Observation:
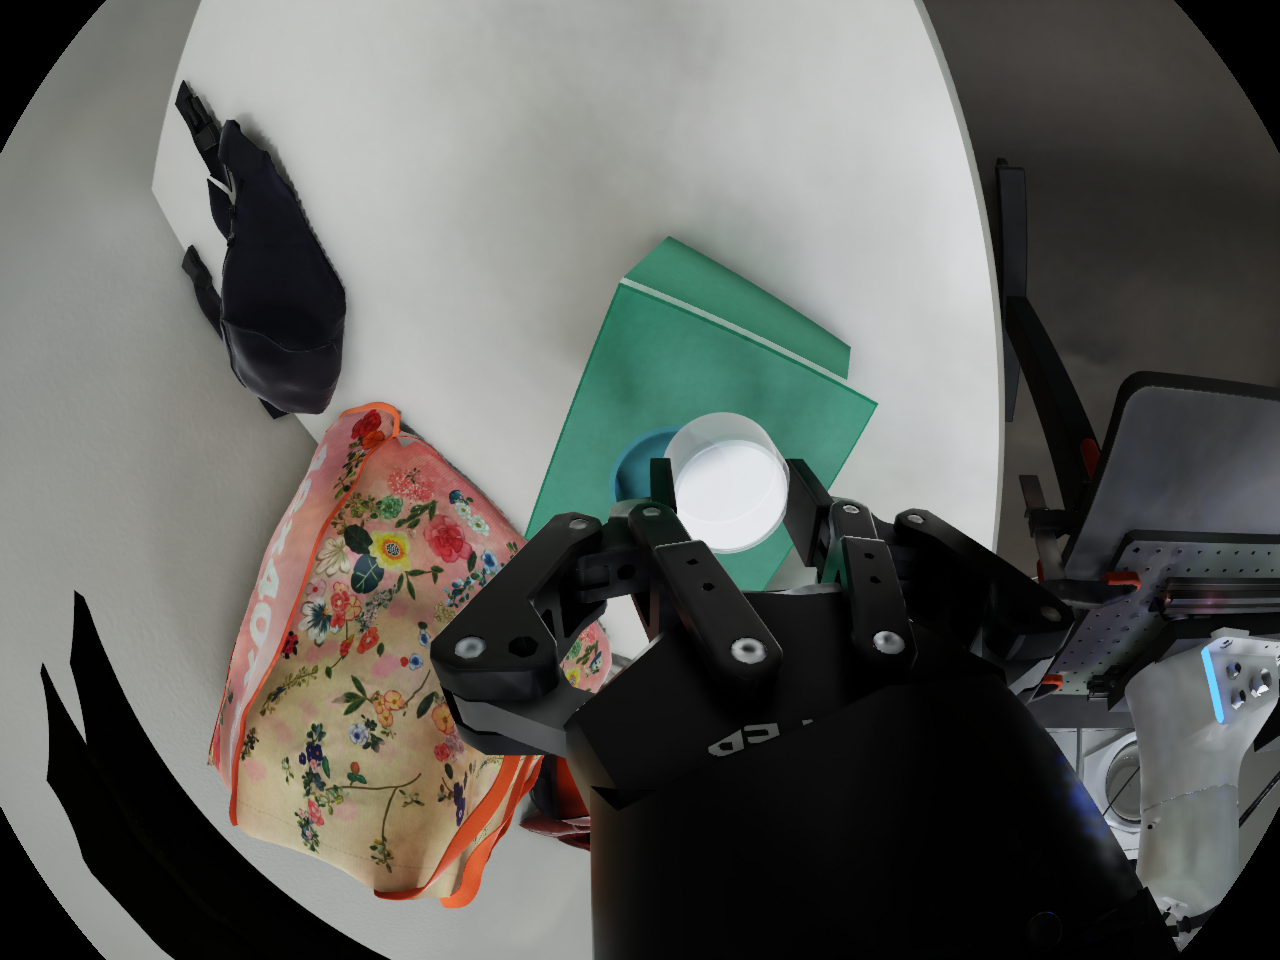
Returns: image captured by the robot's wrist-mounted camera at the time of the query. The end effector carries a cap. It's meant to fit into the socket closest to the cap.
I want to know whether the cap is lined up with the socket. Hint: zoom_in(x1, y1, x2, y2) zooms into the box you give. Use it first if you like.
zoom_in(570, 320, 900, 650)
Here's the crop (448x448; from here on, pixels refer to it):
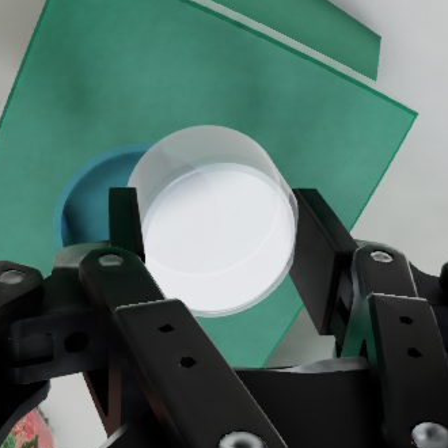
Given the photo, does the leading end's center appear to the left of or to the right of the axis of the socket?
Right
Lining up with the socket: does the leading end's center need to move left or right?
Left
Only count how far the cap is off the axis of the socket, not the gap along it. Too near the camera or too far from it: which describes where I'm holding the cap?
Too near the camera.
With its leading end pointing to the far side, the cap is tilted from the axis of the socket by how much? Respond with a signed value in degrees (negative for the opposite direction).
5
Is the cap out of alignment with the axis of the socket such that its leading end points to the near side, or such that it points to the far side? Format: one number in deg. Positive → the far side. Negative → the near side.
5
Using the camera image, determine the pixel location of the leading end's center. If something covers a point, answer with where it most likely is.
(203, 203)
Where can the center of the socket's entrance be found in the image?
(140, 227)
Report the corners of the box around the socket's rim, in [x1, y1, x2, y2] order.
[61, 151, 220, 295]
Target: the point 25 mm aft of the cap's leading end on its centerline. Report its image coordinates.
(218, 239)
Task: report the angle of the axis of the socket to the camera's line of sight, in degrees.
28°
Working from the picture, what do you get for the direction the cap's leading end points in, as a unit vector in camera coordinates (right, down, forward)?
[0.00, -0.37, 0.93]
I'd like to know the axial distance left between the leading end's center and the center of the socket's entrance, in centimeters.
0.4 cm
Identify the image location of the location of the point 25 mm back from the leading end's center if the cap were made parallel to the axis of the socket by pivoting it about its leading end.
(217, 246)
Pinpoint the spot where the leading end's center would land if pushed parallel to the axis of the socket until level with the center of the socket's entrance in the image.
(201, 198)
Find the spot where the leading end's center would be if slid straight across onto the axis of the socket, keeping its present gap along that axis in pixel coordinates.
(141, 233)
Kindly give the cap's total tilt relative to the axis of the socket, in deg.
5°
